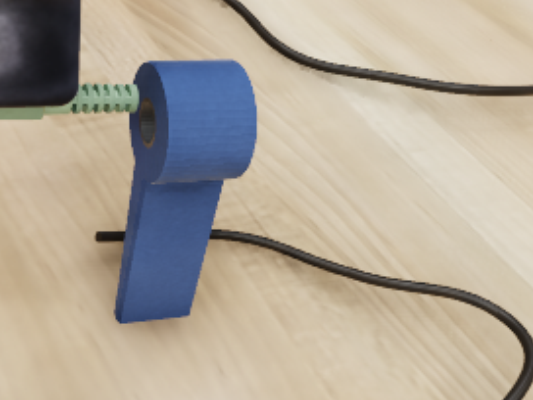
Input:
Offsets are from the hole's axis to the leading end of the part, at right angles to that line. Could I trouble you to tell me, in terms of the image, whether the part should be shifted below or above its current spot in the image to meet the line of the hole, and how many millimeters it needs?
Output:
Below, 5 mm
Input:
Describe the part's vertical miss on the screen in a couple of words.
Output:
Too far up
